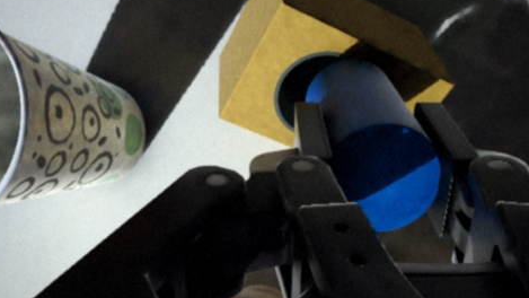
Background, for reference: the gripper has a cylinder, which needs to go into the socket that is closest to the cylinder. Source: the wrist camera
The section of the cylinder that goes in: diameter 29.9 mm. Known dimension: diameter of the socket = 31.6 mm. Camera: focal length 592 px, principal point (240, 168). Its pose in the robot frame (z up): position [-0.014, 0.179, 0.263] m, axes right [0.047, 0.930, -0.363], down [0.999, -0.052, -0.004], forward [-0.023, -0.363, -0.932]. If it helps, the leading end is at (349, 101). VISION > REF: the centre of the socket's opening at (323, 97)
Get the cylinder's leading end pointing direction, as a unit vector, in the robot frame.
[-0.45, -0.29, -0.85]

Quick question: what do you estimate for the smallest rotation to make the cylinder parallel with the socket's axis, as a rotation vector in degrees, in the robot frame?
[-2, 11, -3]

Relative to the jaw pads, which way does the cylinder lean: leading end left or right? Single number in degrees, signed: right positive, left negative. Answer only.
0

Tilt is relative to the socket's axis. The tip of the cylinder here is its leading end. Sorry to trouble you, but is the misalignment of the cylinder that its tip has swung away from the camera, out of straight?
Yes

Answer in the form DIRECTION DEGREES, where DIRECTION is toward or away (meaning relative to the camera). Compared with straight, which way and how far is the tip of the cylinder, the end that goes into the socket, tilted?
away 11

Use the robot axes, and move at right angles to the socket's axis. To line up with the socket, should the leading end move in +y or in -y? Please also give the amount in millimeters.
-y, 7.5 mm
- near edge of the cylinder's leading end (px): (336, 60)
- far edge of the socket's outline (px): (335, 133)
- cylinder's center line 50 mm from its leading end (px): (376, 164)
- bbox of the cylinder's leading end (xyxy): [305, 58, 392, 142]
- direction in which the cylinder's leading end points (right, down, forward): [0.02, -0.43, 0.90]
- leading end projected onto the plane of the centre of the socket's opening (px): (347, 95)
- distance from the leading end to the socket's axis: 8.0 mm
